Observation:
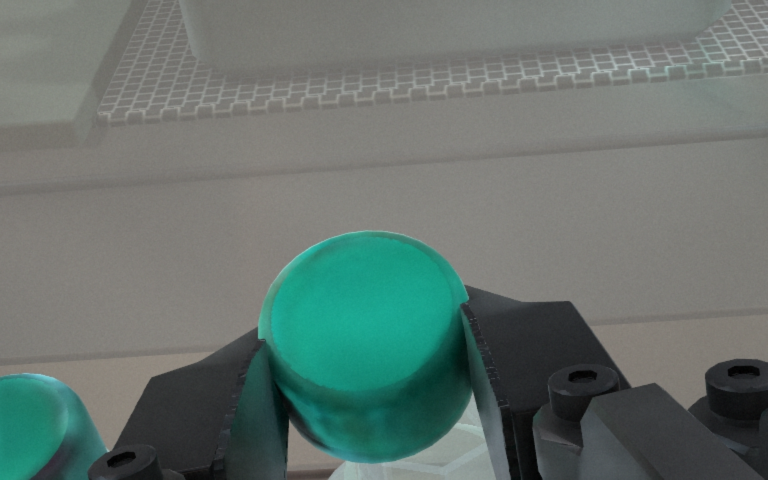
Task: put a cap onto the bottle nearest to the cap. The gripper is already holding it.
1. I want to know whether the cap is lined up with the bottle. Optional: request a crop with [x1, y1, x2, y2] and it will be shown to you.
[190, 60, 610, 480]
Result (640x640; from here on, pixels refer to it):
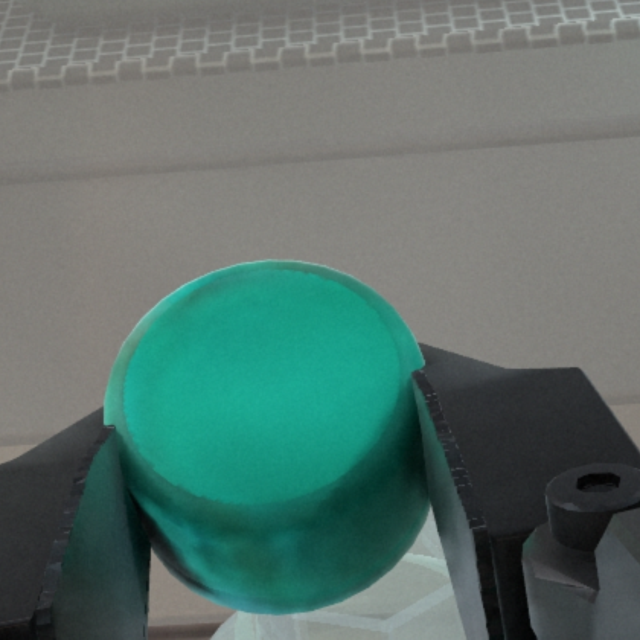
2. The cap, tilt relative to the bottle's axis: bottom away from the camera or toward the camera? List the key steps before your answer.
If it were straight, the cap would be seen about 42° from end-on
It's seen about 30° from end-on
Its upper end leans 42 - 30 = 12° toward the camera, so its bottom points away from the camera
Answer: Away
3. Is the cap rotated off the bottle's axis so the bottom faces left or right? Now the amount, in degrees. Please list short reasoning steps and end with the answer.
Bottom at (285, 474)
10 mm back along its center line: (271, 423)
If it were straight, that would be at (275, 405)
The difference has a component of 5.1 px left
At about 10.3 px/mm, that's 5.1 / 10.3 = 0.5 mm
Its upper end leans asin(0.5 / 10) = 3° that way, so its bottom points right
Answer: 3° right
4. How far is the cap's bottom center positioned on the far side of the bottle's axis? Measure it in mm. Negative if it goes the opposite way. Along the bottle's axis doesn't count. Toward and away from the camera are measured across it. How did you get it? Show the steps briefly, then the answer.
Bottom at (285, 474), bottle at (364, 533)
Gap along the axis ≈ 10.0 mm
Pushed straight on, it lands at (294, 536)
Its miss has a component of 4.6 px away from the camera
Scale that way ≈ 7.37 px/mm
Offset = 4.6 / 7.37 = 0.6 mm
Answer: 0.6
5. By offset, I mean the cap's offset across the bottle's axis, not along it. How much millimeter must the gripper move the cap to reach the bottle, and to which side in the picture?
7.4 mm to the right
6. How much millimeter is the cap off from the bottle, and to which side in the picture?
7.4 mm to the left
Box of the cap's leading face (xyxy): [137, 349, 436, 616]
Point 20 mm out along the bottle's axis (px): (351, 400)
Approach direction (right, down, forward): [0.09, 0.76, 0.64]
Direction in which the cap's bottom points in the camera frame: [0.12, 0.61, 0.78]
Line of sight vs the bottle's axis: 39°
